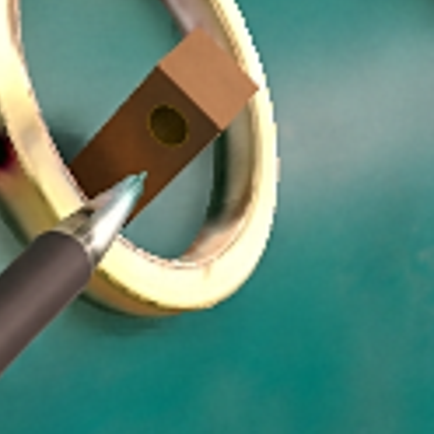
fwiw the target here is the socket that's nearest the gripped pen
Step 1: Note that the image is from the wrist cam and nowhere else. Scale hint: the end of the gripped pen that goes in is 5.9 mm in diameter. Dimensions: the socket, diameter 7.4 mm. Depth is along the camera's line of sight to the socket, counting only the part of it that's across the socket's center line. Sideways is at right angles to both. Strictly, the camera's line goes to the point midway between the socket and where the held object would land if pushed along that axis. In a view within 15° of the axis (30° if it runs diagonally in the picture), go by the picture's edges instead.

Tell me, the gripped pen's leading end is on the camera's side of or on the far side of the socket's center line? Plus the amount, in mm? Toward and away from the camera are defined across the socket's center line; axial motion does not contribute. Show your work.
Leading end at (145, 173), socket at (168, 125)
Gap along the axis ≈ 24.3 mm
Pushed straight in, it lands at (206, 108)
Its miss has a component of 39.5 px towards the camera
Scale that way ≈ 4.75 px/mm
Offset = 39.5 / 4.75 = 8.3 mm
Answer: 8.3 mm to the camera's side
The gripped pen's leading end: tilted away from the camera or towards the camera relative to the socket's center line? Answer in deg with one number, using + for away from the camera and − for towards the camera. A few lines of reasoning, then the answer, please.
Leading end at (145, 173)
30 mm back along its center line: (49, 273)
If it were straight, that would be at (46, 274)
The difference has a component of 2.6 px towards the camera
At about 5.25 px/mm, that's 2.6 / 5.25 = 0.5 mm
Its rear end leans asin(0.5 / 30) = 1° that way, so its leading end points away from the camera
Answer: +1
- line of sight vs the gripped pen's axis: 38°
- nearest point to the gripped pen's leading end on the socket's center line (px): (104, 190)
